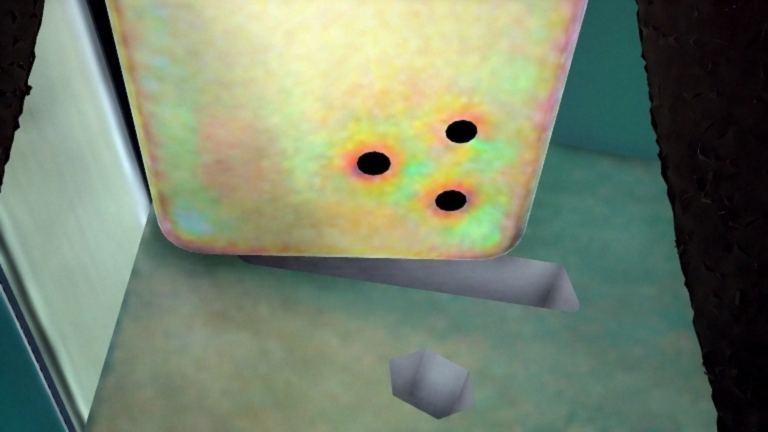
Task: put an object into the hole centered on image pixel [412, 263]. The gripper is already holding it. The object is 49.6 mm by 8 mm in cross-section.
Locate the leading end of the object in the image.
(343, 240)
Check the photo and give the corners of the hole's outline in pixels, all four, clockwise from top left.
(241, 212), (563, 264), (583, 314), (234, 261)
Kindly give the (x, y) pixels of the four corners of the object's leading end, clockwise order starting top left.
(186, 215), (498, 223), (504, 266), (177, 258)
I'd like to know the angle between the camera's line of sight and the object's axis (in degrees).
40 degrees
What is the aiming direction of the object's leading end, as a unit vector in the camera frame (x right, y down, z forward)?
[-0.05, 0.66, 0.75]
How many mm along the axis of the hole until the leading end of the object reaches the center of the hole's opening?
7 mm
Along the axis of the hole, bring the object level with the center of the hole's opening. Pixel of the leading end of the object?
(332, 279)
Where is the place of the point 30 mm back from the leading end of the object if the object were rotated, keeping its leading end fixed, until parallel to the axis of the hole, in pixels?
(394, 45)
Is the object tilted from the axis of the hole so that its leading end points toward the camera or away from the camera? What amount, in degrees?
away, 18 degrees
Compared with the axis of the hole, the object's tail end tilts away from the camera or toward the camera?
toward
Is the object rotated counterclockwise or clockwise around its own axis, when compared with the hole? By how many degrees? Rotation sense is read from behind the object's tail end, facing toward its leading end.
clockwise, 1 degree
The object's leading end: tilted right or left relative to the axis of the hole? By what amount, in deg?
right, 8 degrees
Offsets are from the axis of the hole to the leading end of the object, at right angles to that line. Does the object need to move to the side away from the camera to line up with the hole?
Yes
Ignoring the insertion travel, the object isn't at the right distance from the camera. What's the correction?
Move it farther from the camera.
